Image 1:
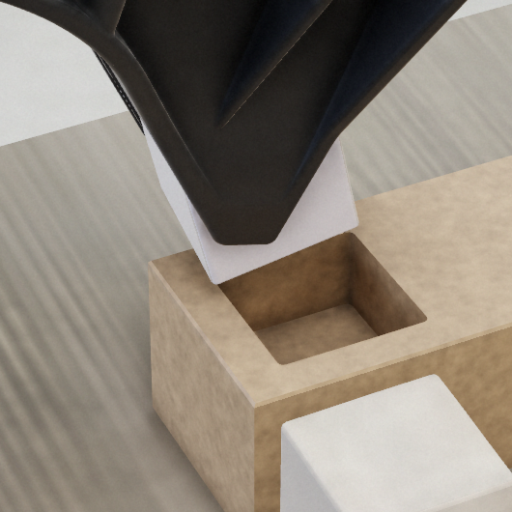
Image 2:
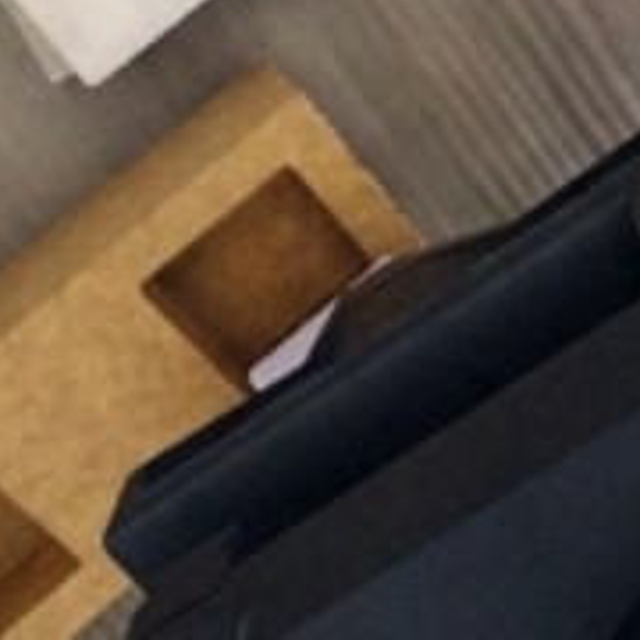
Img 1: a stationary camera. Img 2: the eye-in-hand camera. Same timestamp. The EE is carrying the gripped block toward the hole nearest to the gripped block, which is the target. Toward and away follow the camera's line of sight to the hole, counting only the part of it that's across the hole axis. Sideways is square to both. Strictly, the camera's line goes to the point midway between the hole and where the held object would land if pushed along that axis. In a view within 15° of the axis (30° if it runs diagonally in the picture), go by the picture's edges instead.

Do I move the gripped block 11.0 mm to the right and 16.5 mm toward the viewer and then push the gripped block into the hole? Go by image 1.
No. Swing the gripped block's back end 10° to the right and 11° away from the viewer, pivoting on its leading end. Turn it 6° anticlockwise, as seen from its back end. Then make that move, and push it straight in.
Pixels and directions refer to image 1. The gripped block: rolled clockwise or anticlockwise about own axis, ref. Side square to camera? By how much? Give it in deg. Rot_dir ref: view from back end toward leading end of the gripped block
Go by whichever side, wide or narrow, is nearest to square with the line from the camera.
anticlockwise, 10°
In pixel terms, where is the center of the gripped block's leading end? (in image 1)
x=258, y=205
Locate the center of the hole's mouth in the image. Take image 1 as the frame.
x=317, y=296
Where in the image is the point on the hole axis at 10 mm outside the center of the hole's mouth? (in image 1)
x=318, y=253
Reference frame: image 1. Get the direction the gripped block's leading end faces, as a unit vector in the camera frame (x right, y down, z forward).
[0.17, 0.63, 0.76]
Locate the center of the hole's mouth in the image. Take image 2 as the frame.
x=272, y=289
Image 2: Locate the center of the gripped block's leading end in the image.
x=370, y=382
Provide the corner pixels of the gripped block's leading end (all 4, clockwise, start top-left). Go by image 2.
x=245, y=374, x=389, y=251, x=483, y=388, x=351, y=517
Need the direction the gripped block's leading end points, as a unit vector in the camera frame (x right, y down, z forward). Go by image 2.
[-0.45, 0.07, 0.89]
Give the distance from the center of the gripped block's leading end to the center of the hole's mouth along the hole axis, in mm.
8.4 mm
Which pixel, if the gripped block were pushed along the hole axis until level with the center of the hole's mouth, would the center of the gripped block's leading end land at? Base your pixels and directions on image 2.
x=357, y=361
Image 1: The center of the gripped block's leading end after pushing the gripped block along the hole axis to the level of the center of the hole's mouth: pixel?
x=258, y=240
